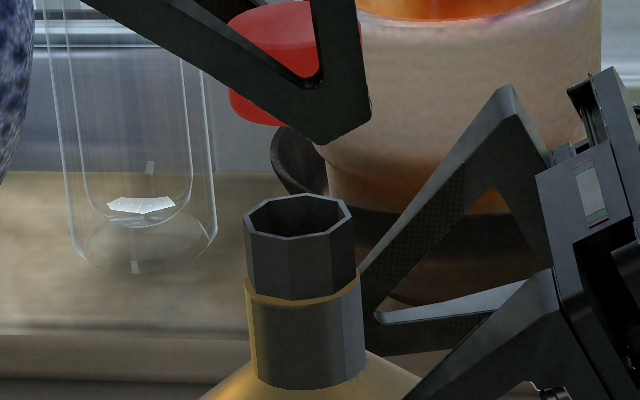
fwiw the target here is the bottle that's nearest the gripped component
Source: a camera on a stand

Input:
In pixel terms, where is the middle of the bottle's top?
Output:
[296, 216]

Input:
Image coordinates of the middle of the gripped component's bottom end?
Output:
[298, 102]

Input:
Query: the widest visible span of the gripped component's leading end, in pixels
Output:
134

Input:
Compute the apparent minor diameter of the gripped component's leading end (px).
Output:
52

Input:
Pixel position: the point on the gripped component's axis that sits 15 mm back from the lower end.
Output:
[292, 42]

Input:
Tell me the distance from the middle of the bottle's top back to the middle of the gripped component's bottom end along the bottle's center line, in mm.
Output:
29.3

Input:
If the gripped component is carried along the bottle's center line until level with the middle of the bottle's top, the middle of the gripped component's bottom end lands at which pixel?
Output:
[307, 215]

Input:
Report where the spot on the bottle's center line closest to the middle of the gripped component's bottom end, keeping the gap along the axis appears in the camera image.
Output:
[287, 102]
